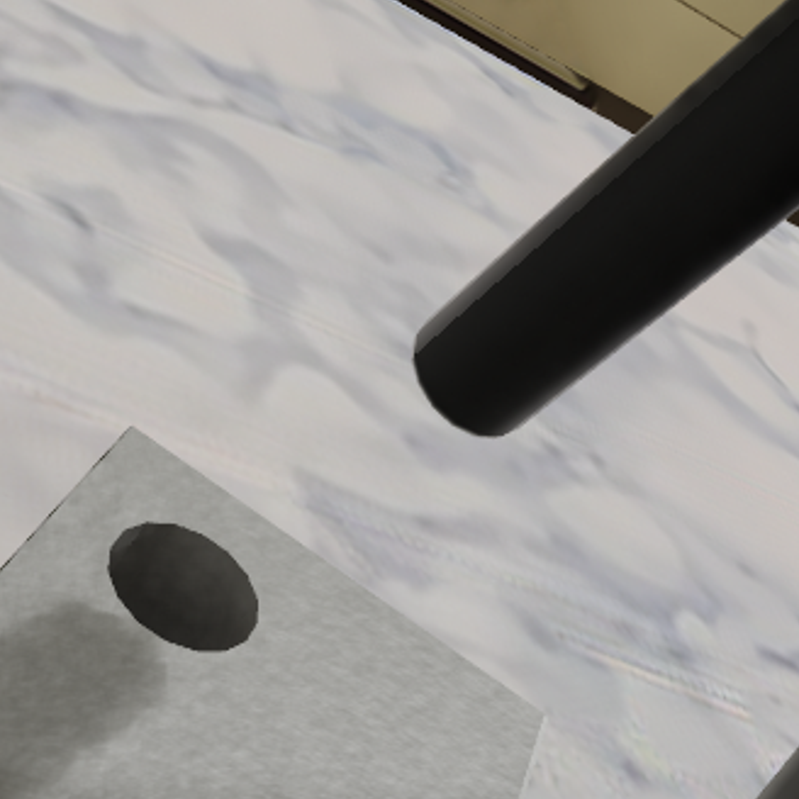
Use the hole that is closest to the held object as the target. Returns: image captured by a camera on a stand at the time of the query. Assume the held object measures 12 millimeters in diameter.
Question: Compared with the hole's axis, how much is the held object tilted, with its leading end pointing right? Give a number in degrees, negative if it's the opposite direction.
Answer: -9
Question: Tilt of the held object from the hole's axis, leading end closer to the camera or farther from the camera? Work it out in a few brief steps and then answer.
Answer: If it were straight, the held object would be seen about 61° from end-on
It's seen about 51° from end-on
Its top leans 61 - 51 = 10° closer to the camera, so its leading end points farther from the camera
So: Farther
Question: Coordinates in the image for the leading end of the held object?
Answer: (465, 379)
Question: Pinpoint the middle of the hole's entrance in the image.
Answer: (185, 585)
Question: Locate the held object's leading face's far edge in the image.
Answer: (492, 345)
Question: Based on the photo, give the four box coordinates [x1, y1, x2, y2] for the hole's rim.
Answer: [107, 522, 257, 651]
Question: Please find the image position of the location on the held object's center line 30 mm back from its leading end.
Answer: (703, 180)
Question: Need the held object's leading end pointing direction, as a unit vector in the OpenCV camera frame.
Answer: [-0.63, 0.52, 0.58]
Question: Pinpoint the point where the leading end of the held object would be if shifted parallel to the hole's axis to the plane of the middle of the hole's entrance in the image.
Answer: (265, 636)
